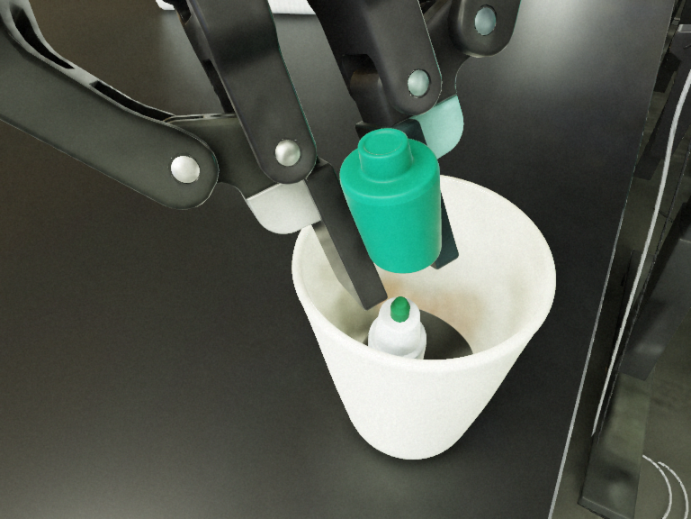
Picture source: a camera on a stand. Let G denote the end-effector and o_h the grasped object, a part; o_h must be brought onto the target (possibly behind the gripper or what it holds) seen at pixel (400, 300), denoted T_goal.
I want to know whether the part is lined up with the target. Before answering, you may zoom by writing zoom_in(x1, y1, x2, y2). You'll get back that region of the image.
zoom_in(270, 120, 520, 370)
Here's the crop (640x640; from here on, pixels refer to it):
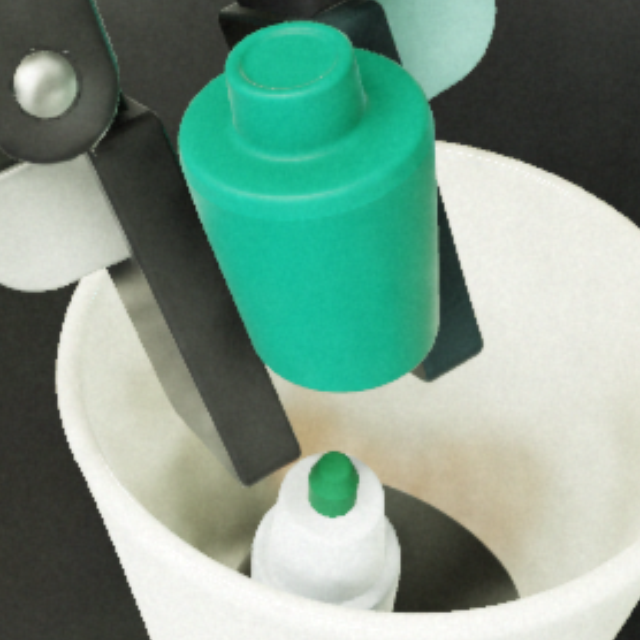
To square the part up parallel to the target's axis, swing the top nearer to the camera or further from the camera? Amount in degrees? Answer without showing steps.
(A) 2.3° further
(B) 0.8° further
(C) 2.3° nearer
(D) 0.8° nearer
A
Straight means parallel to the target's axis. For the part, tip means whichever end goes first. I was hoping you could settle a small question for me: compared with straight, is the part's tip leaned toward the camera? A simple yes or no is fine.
No
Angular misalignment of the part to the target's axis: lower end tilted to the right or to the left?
right
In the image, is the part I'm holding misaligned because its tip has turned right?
Yes
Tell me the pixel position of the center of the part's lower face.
(342, 325)
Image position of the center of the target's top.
(334, 462)
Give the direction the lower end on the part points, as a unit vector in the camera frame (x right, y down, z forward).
[0.22, 0.63, 0.74]
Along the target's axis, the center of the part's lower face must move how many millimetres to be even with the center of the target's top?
20 mm
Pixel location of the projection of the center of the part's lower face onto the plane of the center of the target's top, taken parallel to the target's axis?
(339, 459)
